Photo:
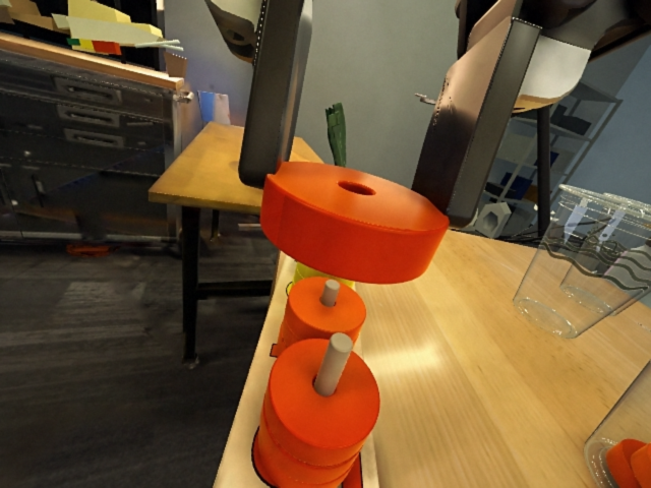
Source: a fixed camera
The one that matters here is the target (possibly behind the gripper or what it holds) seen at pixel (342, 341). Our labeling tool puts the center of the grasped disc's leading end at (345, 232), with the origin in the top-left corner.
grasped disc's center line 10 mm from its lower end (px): (358, 189)
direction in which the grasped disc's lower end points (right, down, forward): [-0.23, 0.86, 0.46]
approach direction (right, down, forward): [-0.24, 0.85, 0.46]
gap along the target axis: 0.0340 m
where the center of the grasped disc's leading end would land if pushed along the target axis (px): (311, 339)

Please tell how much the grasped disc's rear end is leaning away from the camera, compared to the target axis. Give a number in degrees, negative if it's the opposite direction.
0.3

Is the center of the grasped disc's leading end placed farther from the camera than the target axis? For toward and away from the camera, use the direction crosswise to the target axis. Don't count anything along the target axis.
no

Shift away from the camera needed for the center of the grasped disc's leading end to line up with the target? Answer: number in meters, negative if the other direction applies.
0.0035
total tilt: 0.5°
